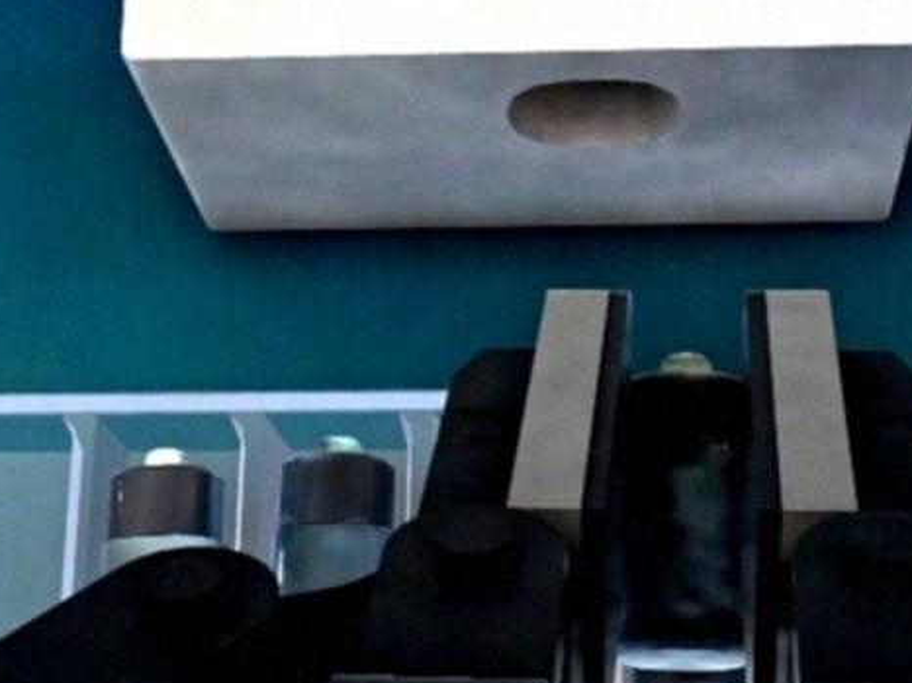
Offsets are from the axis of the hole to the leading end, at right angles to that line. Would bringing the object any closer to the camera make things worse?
Yes
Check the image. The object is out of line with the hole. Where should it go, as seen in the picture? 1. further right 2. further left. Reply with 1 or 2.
2
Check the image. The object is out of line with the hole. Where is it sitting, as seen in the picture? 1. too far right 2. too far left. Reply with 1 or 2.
1
